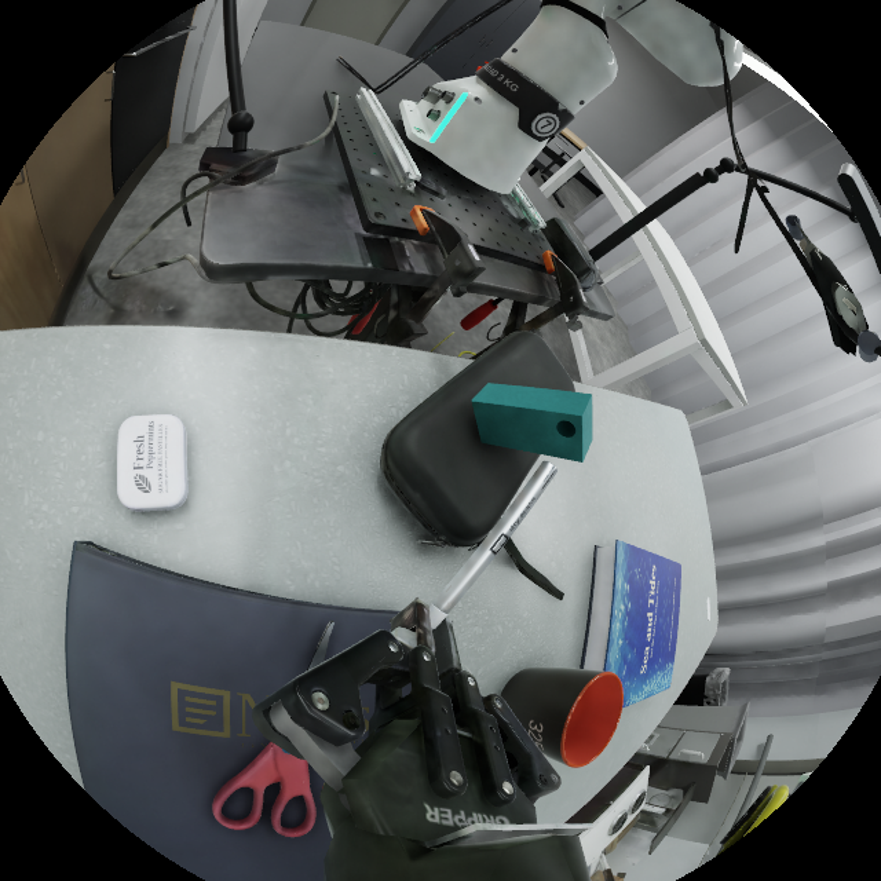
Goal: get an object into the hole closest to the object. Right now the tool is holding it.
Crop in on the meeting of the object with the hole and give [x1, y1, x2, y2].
[480, 380, 620, 520]
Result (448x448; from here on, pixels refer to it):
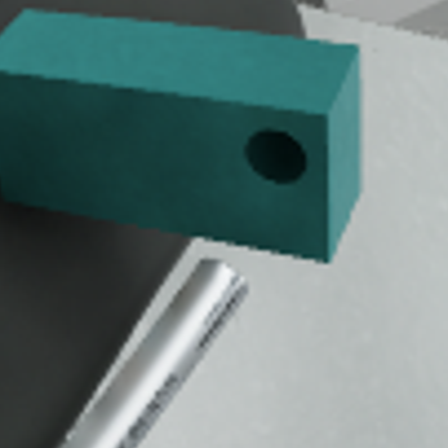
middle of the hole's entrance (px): x=275, y=156
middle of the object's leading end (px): x=226, y=273
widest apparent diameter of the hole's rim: 65 px
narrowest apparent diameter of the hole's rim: 50 px
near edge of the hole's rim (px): x=287, y=134
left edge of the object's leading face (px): x=202, y=257
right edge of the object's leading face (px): x=250, y=290
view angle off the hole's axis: 40 degrees
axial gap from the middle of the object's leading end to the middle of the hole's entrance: 25.3 mm
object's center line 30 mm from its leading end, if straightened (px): x=157, y=394
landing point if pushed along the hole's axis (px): x=271, y=189

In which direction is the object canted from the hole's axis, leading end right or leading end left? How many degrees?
right, 6 degrees

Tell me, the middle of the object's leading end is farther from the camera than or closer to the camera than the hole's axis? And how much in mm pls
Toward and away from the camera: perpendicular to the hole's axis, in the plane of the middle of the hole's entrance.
farther, 7.7 mm

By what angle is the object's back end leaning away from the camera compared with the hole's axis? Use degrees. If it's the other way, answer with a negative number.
+23
